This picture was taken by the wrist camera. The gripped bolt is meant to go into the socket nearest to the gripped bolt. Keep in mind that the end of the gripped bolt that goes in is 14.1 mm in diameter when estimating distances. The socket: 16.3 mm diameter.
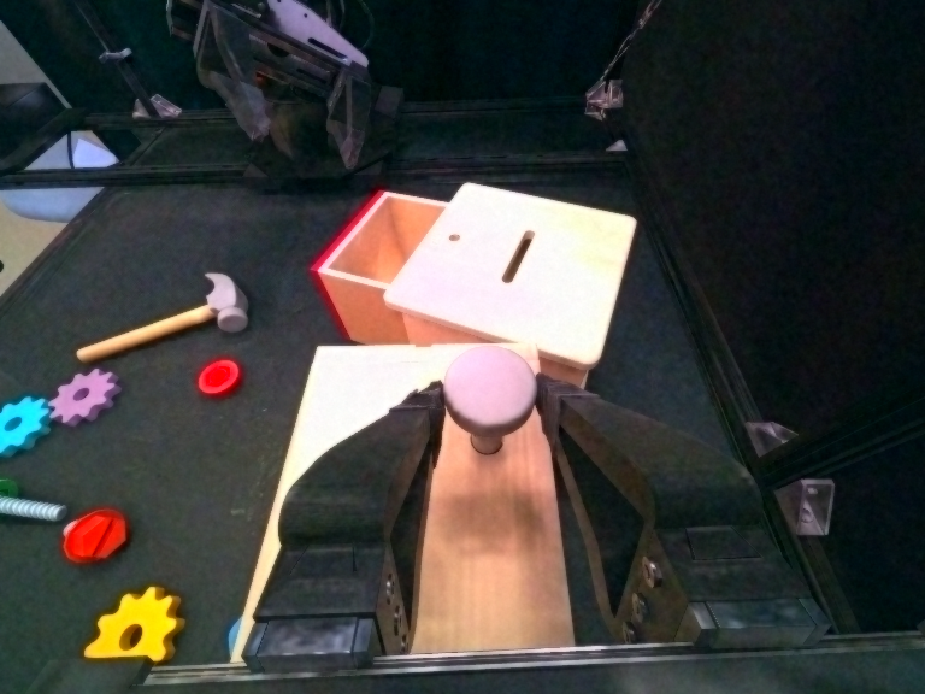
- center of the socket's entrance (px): (487, 438)
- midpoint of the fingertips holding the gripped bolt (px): (488, 384)
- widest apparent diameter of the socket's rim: 34 px
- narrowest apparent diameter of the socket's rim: 32 px
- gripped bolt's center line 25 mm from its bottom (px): (488, 417)
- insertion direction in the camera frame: [0.04, 0.57, 0.82]
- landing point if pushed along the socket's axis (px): (486, 441)
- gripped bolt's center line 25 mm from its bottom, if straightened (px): (487, 417)

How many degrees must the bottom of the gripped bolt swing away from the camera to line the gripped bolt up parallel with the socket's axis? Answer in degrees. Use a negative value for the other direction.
-1

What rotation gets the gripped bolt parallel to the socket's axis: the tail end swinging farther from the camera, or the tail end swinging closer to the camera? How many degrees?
1 degree farther

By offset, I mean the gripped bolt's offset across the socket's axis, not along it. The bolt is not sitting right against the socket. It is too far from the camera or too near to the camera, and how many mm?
Too near to the camera, by 2 mm.

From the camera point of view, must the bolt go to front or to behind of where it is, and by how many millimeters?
To behind, 2 mm
